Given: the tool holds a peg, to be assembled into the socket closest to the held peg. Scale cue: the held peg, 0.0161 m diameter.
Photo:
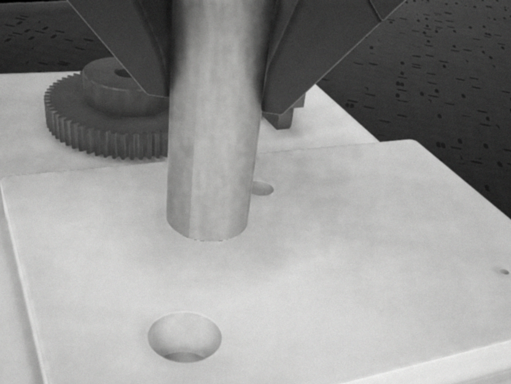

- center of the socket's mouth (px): [185, 335]
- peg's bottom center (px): [207, 219]
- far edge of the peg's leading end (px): [208, 197]
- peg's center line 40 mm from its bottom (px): [223, 9]
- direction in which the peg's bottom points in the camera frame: [-0.14, 0.76, 0.64]
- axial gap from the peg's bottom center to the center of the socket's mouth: 33 mm
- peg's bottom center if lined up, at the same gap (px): [191, 214]
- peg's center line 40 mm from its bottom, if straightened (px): [222, 7]
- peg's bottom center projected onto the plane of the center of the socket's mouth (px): [198, 339]
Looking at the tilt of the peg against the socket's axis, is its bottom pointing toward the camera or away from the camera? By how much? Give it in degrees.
away, 1.0°
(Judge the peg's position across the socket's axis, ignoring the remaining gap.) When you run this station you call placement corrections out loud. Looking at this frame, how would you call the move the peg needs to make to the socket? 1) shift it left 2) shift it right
1
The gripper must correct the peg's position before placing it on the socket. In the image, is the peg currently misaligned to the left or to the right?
To the right
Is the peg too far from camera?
No
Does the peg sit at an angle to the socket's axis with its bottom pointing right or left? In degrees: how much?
left, 0.4°
